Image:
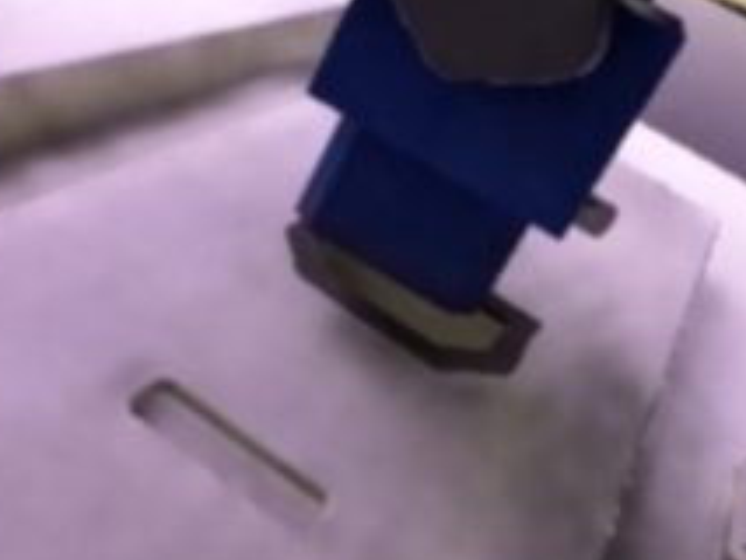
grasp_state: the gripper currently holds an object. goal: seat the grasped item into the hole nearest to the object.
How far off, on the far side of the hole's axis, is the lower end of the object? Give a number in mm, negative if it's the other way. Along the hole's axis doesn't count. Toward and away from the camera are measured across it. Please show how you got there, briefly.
Lower end at (391,253), hole at (408,287)
Gap along the axis ≈ 6.1 mm
Pushed straight in, it lands at (363,311)
Its miss has a component of 41.1 px toward the camera
Scale that way ≈ 6.42 px/mm
Offset = 41.1 / 6.42 = 6.4 mm
=> -6.4
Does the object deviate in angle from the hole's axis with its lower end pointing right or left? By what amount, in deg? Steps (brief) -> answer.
Lower end at (391,253)
10 mm back along its center line: (448,150)
If it were straight, that would be at (441,151)
The difference has a component of 6.0 px right
At about 13.09 px/mm, that's 6.0 / 13.09 = 0.5 mm
Its top leans asin(0.5 / 10) = 3° that way, so its lower end points left
=> left, 3°
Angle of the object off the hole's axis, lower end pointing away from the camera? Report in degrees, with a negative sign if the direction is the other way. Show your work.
If it were straight, the object would be seen about 59° from end-on
It's seen about 64° from end-on
Its top leans 64 - 59 = 5° away from the camera, so its lower end points toward the camera
=> -5
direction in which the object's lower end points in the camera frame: [-0.46, 0.83, 0.33]
